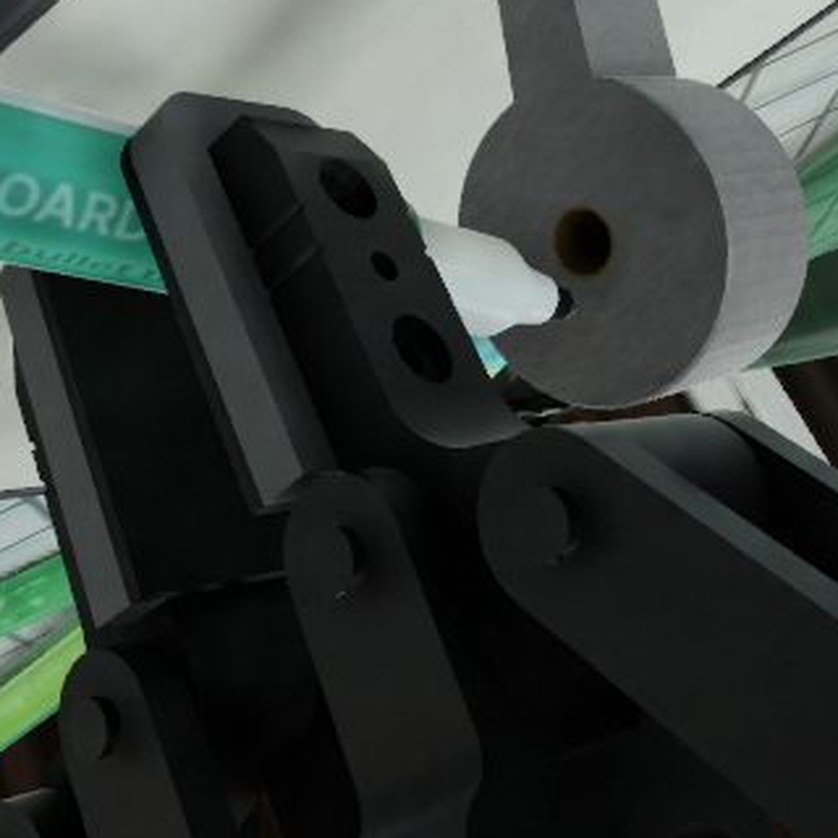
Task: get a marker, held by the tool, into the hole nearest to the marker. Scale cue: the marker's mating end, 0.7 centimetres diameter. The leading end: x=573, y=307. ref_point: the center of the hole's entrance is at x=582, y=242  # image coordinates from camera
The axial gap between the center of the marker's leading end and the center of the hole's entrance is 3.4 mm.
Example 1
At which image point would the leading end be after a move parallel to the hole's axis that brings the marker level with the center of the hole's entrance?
x=589, y=304
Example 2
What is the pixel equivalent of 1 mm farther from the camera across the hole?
6.3
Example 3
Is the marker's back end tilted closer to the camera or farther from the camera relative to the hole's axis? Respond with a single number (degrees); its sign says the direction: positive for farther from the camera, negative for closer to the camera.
+1
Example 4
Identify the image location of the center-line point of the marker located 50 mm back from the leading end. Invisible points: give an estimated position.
x=271, y=236
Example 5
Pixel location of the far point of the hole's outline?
x=556, y=247
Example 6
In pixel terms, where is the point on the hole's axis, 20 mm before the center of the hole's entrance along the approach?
x=485, y=256
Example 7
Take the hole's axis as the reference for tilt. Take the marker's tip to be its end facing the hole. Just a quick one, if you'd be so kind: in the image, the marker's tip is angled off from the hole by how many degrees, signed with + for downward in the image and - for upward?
+15°
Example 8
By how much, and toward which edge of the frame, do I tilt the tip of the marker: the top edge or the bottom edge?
15° toward the top edge
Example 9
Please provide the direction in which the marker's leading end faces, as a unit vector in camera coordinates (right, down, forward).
[0.69, 0.25, 0.68]
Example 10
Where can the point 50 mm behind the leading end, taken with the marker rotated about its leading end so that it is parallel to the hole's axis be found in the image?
x=285, y=365
